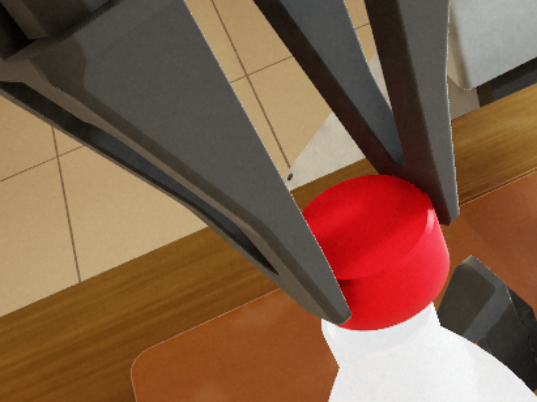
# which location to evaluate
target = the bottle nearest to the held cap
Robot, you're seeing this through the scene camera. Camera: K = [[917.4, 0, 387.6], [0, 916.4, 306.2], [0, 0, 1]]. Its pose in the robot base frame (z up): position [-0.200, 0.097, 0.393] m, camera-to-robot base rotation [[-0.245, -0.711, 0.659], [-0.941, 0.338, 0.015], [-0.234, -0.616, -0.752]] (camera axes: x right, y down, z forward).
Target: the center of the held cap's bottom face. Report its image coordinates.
[378, 273]
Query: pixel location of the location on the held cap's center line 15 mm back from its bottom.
[359, 226]
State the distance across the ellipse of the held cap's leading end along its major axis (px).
145 px
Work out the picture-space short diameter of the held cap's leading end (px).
105 px
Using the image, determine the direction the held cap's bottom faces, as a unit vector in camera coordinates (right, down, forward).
[0.25, 0.62, 0.75]
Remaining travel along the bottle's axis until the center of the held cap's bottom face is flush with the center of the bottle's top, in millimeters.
6.3 mm
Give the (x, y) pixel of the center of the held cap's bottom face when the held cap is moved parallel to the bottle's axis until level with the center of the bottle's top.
[385, 292]
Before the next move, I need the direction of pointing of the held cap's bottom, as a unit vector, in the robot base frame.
[-0.01, -0.02, -1.00]
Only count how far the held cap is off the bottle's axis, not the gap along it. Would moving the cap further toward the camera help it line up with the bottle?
Yes
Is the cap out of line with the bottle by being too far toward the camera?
No
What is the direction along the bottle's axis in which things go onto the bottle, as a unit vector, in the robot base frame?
[0.00, 0.00, -1.00]
